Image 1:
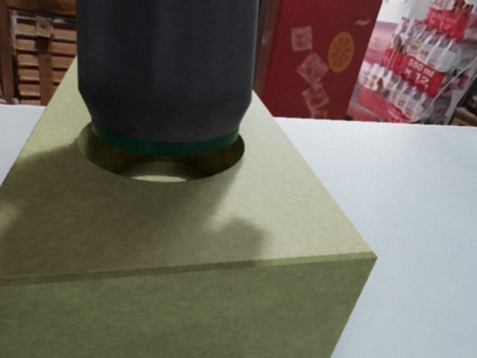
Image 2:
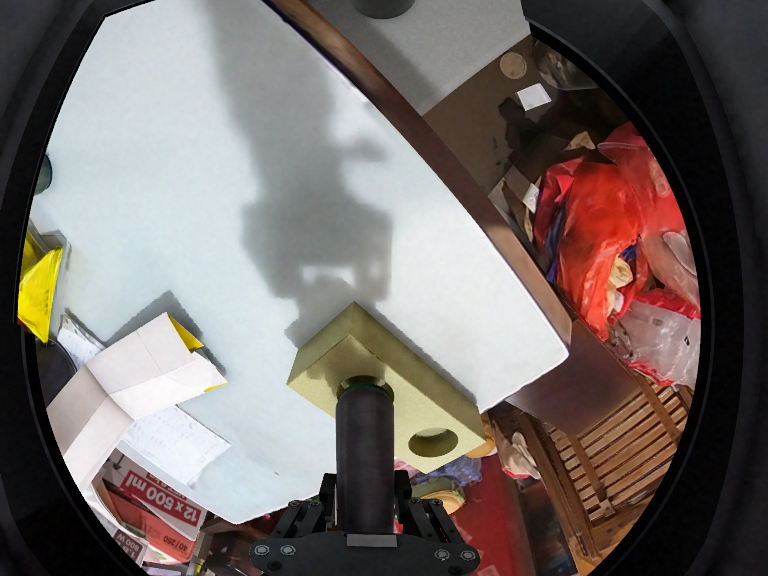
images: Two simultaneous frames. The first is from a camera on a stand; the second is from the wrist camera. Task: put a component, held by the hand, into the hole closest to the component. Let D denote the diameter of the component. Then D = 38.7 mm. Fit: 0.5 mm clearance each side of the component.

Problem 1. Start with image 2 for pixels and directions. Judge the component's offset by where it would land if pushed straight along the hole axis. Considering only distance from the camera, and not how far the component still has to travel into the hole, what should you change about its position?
Move it closer to the camera
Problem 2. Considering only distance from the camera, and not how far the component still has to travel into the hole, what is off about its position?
It is too far from the camera
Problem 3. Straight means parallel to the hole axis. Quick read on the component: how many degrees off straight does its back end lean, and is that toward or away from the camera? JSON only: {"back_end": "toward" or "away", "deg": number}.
{"back_end": "away", "deg": 3}
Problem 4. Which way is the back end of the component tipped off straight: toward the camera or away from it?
The back end is tipped away from the camera.
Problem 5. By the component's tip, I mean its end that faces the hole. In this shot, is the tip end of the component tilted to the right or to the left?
It's tilted to the left.
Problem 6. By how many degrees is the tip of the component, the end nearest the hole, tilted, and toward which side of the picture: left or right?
3° to the left
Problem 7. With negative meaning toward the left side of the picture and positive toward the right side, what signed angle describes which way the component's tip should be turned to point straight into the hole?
+3°
